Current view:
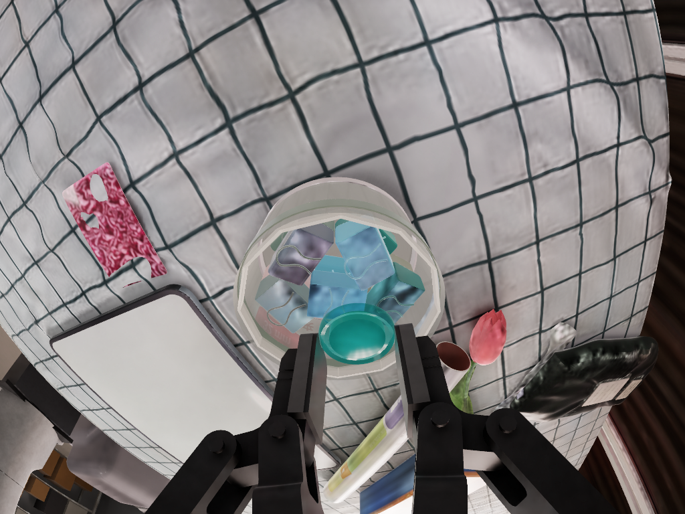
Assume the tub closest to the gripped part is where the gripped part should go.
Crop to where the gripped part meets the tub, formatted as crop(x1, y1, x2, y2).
crop(80, 120, 440, 480)
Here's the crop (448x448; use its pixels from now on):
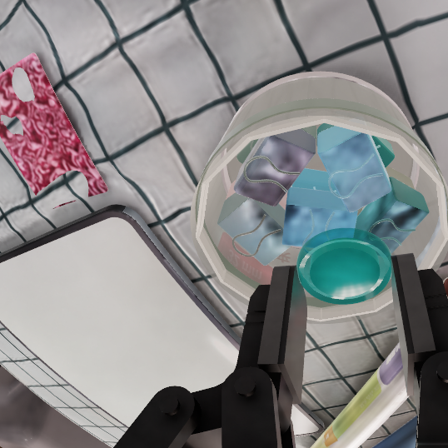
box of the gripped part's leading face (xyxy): [297, 224, 391, 293]
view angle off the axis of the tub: 40°

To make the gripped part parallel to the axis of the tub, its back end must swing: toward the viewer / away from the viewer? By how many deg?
0°

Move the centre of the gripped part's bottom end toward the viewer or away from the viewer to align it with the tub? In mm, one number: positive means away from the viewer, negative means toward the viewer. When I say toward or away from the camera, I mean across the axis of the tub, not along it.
9.3
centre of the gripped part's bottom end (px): x=344, y=261
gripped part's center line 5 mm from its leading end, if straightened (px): x=345, y=273
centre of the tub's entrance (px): x=322, y=239

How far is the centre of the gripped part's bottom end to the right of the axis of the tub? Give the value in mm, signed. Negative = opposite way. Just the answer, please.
7.2
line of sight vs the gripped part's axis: 43°
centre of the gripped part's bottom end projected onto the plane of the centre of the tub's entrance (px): x=341, y=219
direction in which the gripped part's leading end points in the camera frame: [0.01, -0.51, 0.86]
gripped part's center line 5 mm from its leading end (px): x=344, y=273
